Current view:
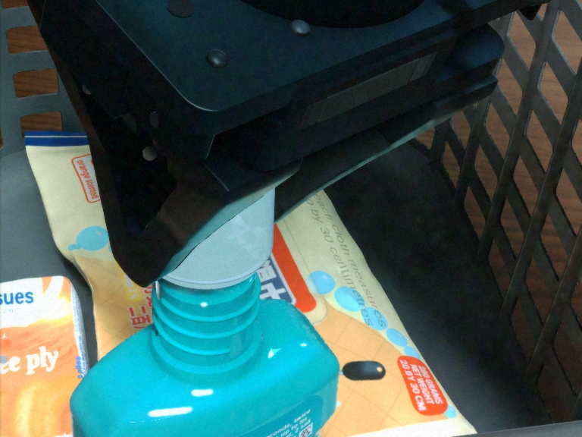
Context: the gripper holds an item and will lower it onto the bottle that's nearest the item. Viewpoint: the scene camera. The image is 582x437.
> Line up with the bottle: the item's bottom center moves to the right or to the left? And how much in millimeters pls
0.3 mm right
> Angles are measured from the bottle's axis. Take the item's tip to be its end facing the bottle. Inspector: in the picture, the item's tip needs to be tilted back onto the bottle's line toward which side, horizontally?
Right
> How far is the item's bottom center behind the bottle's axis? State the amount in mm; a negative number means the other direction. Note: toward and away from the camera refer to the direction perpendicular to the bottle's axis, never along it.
-2.6
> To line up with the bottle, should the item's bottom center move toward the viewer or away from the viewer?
away
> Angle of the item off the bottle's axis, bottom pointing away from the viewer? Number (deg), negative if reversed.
-5
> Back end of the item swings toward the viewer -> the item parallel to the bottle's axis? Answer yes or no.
yes
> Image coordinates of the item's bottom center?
(204, 251)
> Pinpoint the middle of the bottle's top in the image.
(205, 266)
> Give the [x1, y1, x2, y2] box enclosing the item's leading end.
[145, 217, 263, 289]
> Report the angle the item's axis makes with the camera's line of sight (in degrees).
53
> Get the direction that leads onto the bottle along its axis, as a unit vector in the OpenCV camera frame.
[-0.04, 0.75, 0.66]
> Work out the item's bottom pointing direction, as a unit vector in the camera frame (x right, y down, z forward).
[-0.06, 0.81, 0.58]
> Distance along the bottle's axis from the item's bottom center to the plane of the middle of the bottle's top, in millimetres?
7.5 mm
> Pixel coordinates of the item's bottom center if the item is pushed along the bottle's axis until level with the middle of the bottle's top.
(204, 273)
